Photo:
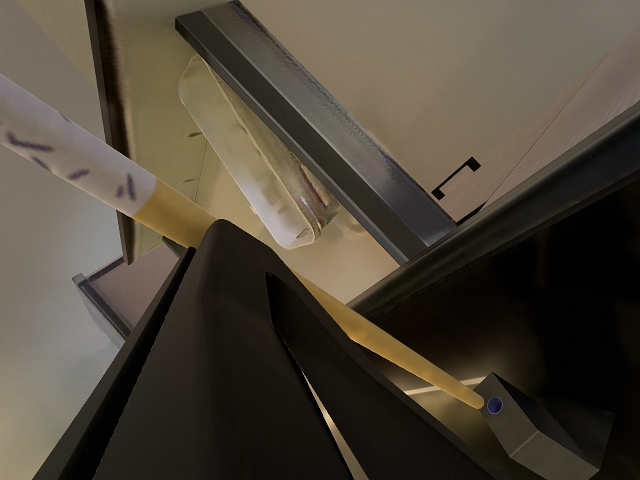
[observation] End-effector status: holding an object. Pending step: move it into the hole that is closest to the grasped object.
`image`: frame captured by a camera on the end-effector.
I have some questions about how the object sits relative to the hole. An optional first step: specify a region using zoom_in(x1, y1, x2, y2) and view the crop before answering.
zoom_in(430, 350, 530, 450)
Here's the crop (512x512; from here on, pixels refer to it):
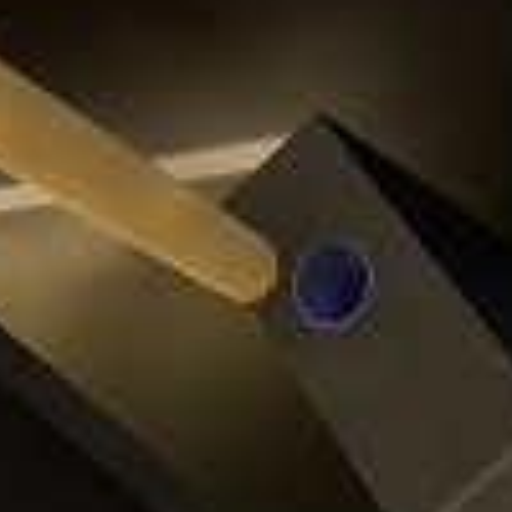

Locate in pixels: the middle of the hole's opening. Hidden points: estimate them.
(331, 282)

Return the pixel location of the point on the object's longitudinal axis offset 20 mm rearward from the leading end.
(144, 204)

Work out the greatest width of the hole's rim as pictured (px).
82

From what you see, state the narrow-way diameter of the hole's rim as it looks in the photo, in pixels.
70

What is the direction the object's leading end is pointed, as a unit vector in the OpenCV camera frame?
[0.62, 0.48, 0.61]

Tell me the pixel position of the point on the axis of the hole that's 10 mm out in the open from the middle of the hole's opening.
(247, 228)

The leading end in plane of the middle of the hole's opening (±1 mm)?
No

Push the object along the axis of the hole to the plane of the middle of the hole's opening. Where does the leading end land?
(283, 290)

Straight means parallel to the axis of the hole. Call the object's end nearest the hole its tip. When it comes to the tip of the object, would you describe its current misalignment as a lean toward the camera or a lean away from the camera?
Away

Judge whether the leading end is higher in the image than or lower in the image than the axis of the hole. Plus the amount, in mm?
2.6 mm lower

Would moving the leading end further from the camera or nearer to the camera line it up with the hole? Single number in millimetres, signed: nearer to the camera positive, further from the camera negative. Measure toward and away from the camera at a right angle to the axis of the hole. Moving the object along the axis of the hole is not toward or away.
3.5

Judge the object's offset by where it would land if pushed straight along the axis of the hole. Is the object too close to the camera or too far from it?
Too far

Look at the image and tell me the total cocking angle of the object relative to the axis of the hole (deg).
20
